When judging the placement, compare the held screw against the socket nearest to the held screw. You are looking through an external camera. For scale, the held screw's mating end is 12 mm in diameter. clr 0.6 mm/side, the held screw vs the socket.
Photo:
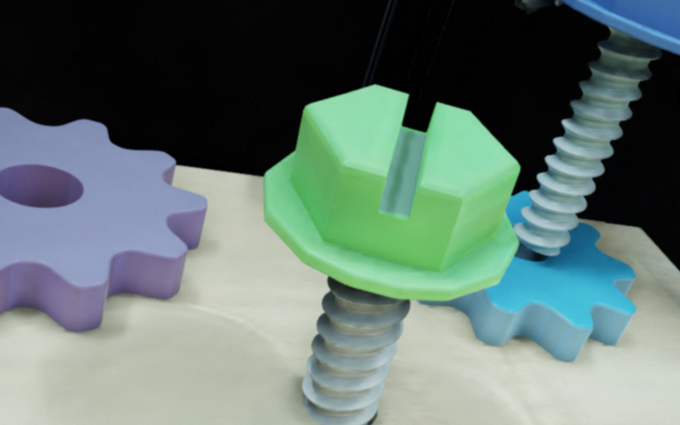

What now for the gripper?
Tilt the held screw's top 4° nearer to the camera, pivoting on its leading end. Move the held screw 2.8 mm to the left and 0.9 mm further from the camera. Then push it straight in.
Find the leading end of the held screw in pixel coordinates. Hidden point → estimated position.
(534, 243)
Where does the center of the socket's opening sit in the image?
(520, 242)
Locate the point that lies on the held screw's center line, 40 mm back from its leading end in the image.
(620, 62)
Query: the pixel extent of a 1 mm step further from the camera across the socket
2.1
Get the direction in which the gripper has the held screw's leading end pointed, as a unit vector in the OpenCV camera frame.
[-0.33, 0.84, 0.43]
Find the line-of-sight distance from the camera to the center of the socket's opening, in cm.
17.0 cm
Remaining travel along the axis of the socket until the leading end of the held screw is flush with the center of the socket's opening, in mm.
1.6 mm
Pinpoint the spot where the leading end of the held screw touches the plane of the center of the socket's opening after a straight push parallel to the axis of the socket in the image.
(531, 249)
